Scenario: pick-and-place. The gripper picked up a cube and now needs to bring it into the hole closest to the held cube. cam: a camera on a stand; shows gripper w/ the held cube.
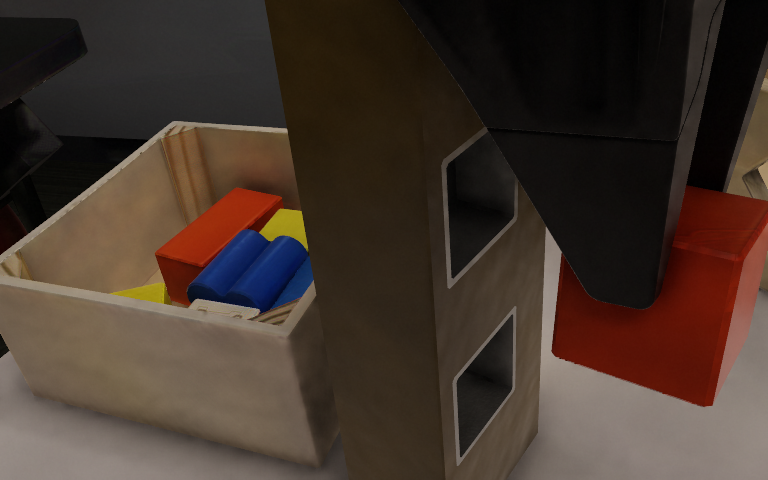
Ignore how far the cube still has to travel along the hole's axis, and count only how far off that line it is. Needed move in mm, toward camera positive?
-15.5 mm
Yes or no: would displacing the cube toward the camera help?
No
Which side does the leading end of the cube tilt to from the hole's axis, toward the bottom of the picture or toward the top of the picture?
Down
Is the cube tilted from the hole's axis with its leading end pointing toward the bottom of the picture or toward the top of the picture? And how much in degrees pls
Down, 1.6°
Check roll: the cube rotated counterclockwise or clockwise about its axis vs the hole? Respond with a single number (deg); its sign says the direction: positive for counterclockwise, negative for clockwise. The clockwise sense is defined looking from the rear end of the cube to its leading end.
-10.6
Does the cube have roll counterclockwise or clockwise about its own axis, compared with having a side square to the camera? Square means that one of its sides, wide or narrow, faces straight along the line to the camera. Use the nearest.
Counterclockwise
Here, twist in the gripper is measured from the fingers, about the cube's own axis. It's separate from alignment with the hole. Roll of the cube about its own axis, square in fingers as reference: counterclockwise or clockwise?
Clockwise
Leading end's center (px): [586, 261]
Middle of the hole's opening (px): [483, 193]
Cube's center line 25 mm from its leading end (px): [722, 296]
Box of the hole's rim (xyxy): [446, 109, 515, 280]
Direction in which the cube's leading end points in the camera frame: [-0.81, -0.23, 0.54]
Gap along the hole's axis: 32.3 mm
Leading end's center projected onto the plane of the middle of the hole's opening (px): [444, 220]
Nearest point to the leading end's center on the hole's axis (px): [618, 228]
